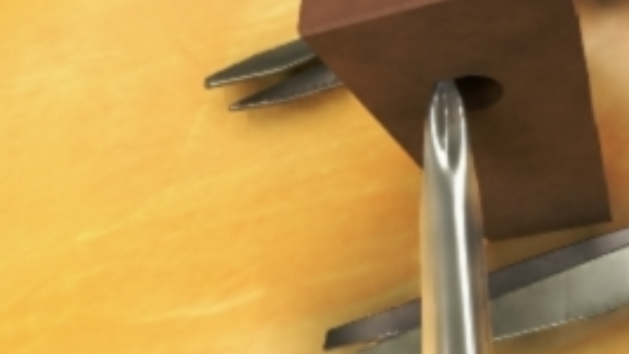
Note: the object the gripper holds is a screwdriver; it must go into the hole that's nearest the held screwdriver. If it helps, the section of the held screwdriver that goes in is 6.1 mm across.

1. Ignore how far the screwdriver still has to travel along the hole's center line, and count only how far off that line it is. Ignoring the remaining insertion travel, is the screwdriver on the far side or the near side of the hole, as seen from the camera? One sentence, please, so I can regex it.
It is on the near side.

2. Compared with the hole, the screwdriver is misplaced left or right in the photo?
Left

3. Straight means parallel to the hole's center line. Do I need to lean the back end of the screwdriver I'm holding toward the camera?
Yes.
